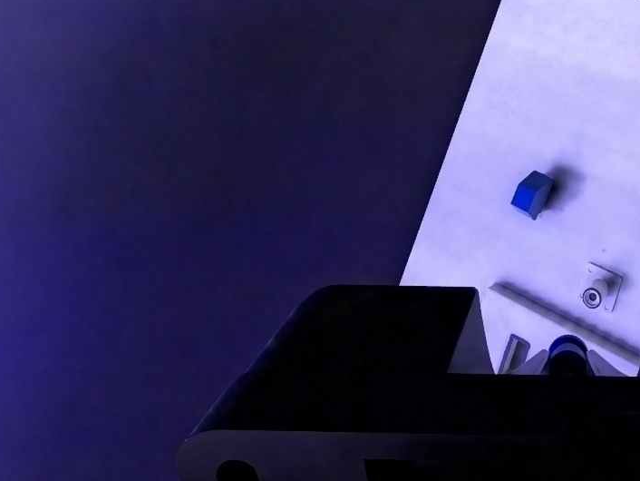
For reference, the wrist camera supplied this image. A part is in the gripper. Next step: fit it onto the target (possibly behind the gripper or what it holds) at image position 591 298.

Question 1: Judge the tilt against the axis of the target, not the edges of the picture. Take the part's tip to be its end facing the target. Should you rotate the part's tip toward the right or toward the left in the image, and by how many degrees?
Toward the right, 16°

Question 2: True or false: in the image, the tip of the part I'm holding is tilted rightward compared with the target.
False

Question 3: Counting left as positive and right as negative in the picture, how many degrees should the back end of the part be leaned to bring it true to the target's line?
16°

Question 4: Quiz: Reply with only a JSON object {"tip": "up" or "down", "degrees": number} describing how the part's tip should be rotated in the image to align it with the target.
{"tip": "up", "degrees": 4}

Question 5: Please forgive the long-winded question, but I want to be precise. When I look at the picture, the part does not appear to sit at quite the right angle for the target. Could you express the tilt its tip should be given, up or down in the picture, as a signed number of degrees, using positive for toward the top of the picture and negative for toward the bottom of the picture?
+4°

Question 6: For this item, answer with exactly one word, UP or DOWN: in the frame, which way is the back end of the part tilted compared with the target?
UP

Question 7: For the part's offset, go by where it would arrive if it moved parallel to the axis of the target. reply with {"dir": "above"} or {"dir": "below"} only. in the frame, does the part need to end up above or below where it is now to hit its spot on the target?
{"dir": "above"}

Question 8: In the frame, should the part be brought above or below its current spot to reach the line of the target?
Above
